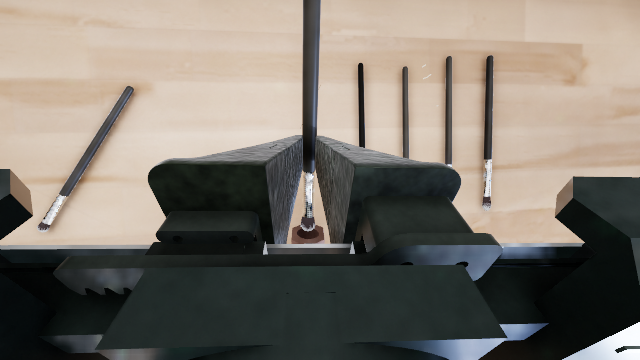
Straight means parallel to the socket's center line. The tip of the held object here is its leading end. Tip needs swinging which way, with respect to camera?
Toward the camera.
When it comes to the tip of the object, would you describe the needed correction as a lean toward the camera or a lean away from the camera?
Toward
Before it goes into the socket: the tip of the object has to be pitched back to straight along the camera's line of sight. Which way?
Toward the lens
